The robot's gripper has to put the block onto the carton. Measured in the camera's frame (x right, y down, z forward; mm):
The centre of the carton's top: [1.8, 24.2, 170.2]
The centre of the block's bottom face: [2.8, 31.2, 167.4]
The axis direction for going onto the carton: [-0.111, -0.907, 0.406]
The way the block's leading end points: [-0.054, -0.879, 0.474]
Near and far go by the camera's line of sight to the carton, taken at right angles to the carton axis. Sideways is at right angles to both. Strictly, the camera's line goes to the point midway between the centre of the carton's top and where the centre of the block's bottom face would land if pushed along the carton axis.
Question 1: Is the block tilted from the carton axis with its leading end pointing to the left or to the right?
right

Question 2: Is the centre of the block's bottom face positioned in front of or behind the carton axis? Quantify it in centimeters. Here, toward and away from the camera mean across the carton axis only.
behind, 0.03 cm

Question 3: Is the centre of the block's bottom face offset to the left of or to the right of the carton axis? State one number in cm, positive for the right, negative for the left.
+0.02

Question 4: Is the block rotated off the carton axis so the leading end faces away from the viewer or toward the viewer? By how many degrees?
away, 4.3 deg
